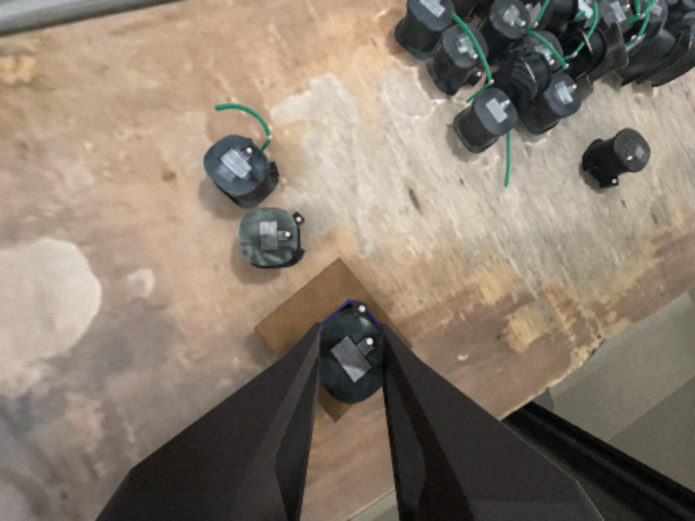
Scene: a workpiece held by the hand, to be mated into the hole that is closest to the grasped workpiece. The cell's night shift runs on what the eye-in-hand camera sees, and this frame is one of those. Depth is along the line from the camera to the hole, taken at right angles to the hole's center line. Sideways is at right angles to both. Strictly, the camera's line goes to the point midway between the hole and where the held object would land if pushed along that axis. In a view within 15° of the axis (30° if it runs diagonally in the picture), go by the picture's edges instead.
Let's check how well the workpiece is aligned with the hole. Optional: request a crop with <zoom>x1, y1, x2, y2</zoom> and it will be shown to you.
<zoom>270, 280, 420, 430</zoom>
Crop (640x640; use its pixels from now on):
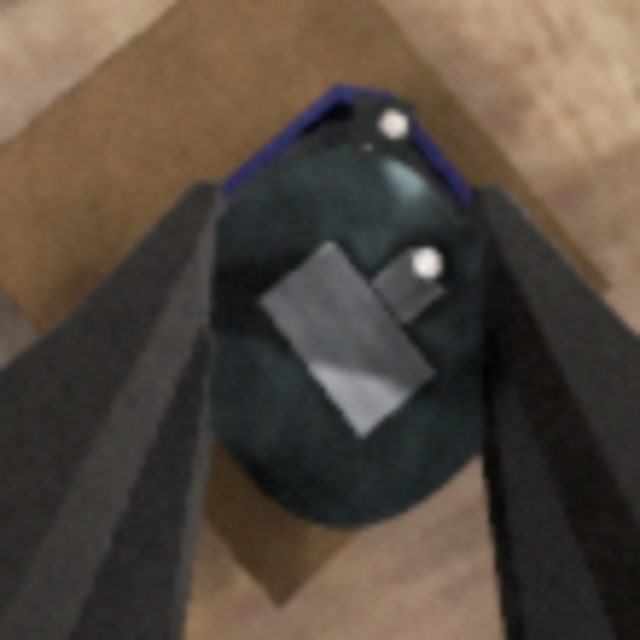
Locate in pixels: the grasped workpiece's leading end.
(358, 282)
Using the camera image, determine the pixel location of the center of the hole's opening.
(341, 276)
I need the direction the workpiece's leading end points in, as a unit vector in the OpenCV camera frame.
[0.02, 0.17, 0.99]
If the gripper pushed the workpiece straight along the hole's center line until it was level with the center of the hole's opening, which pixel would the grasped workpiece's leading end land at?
(340, 254)
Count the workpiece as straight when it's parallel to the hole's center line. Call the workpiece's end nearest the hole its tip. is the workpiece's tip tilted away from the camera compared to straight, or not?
yes
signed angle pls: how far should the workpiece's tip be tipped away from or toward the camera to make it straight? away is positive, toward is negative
-10°
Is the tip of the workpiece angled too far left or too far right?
Too far right
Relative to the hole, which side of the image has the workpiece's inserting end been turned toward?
Right
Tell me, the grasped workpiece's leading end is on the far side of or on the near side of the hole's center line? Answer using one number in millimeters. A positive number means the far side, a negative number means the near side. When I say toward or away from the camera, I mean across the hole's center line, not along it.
-2.6
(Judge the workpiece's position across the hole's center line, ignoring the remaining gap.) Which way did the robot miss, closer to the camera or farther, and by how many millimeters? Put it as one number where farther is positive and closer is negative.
-2.6 mm
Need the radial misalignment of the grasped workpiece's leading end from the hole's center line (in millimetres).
2.9
